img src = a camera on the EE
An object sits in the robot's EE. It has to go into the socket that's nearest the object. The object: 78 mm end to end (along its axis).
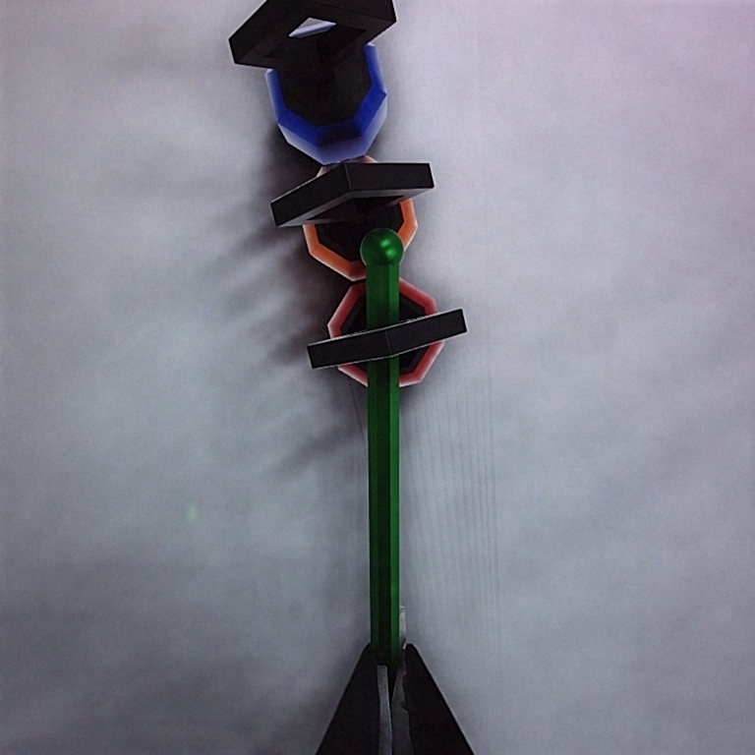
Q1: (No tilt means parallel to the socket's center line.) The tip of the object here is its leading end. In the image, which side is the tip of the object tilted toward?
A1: Right

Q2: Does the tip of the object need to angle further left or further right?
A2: Further left

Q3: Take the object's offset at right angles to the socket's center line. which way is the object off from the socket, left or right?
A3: right

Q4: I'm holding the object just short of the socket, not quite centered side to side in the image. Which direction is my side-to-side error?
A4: Rightward.

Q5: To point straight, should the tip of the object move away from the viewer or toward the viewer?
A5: away

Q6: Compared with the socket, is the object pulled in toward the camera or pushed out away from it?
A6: Pushed out
